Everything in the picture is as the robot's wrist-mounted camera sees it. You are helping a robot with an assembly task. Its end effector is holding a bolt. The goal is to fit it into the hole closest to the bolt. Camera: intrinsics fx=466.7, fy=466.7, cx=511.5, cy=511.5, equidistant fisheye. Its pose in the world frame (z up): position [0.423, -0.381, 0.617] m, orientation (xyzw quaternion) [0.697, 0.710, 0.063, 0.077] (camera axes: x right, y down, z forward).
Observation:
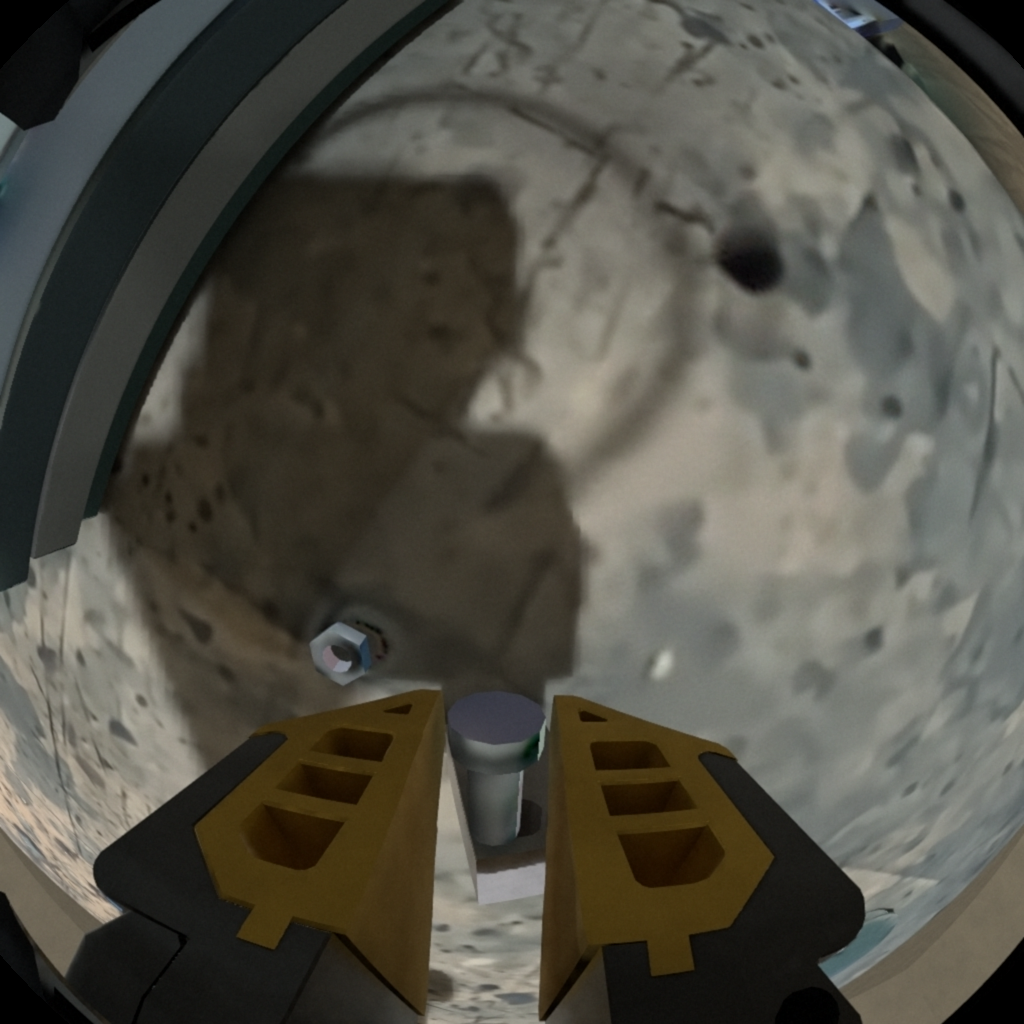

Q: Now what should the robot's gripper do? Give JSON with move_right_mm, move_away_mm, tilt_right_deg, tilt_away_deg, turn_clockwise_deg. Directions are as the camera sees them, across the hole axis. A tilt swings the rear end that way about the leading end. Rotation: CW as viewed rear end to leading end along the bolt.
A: {"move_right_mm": 5.3, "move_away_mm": 5.2, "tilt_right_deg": -1, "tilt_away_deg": -2, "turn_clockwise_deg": 0}

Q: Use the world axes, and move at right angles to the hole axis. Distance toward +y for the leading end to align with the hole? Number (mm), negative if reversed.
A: +5.2

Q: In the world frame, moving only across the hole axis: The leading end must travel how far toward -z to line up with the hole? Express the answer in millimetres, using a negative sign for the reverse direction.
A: +5.3

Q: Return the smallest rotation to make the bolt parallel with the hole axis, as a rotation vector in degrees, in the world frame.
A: [0, 2, 1]

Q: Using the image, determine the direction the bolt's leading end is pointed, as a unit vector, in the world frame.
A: [1.00, -0.02, 0.04]

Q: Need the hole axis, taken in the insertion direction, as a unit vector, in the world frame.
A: [1.00, 0.00, 0.00]

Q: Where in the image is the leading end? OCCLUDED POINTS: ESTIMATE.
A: [493, 827]

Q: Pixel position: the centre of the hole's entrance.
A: [518, 817]

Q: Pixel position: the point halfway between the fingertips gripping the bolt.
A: [497, 707]

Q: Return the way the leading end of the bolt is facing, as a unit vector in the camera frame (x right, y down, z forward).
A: [-0.04, 0.99, 0.16]

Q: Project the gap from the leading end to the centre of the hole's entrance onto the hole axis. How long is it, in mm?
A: 2.1 mm

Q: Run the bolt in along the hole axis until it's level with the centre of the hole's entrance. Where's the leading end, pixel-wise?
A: [493, 833]

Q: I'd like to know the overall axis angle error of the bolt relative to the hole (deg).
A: 3
